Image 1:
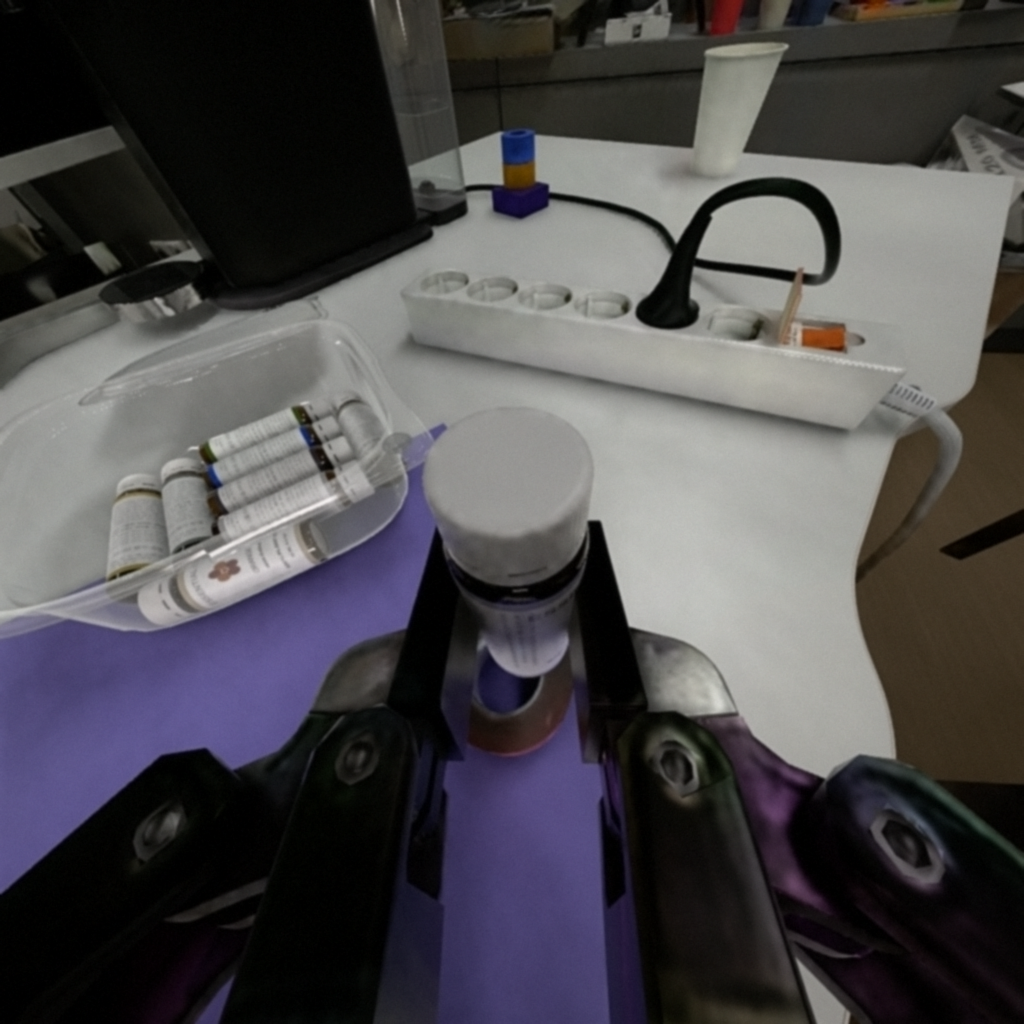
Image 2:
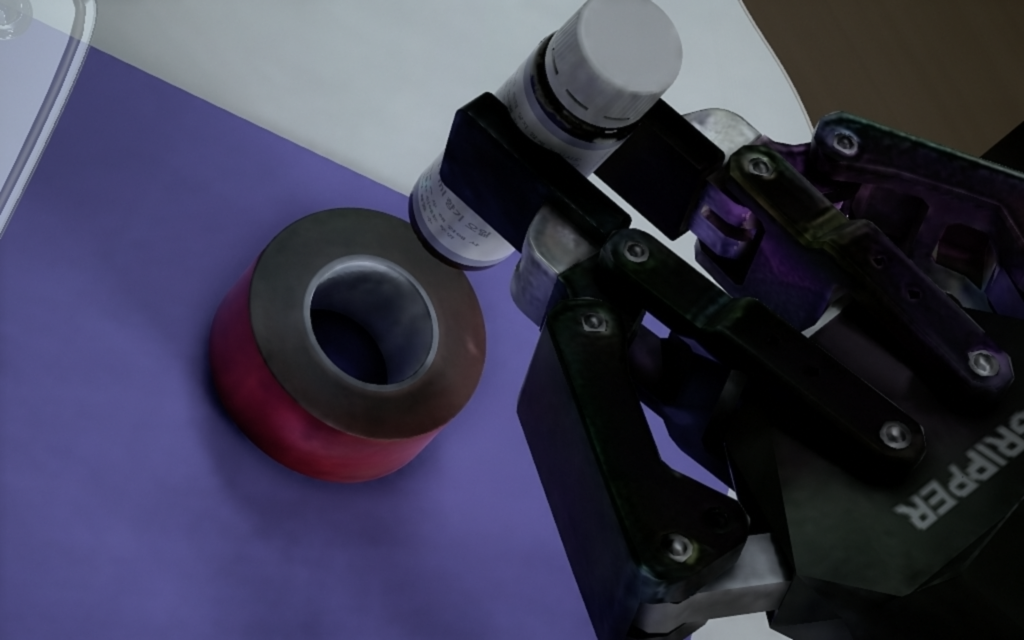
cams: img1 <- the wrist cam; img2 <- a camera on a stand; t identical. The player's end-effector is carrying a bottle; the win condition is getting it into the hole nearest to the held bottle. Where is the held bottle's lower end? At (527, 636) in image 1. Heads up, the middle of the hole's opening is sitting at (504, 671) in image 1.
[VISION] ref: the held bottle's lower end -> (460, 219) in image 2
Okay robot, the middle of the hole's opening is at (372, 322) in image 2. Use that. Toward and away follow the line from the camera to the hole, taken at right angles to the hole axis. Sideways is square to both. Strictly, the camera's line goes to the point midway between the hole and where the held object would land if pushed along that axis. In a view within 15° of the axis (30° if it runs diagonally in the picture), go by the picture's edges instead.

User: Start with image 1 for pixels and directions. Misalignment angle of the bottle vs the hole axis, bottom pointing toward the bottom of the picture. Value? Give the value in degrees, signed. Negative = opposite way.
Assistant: 0

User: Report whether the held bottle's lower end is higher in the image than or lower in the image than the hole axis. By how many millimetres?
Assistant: Higher, 3.1 mm

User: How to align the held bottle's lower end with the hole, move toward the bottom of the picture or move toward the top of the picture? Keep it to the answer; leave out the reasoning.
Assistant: Down
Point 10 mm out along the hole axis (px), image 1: (502, 665)
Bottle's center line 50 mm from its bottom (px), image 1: (518, 560)
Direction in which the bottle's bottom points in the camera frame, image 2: [-0.41, 0.39, 0.83]
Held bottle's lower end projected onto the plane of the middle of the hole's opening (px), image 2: (396, 287)
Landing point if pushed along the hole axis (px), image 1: (530, 661)

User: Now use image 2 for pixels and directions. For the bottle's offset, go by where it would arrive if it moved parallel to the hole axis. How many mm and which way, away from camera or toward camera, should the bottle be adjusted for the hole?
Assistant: 10.1 mm toward the camera.

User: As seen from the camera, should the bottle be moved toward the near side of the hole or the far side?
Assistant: near
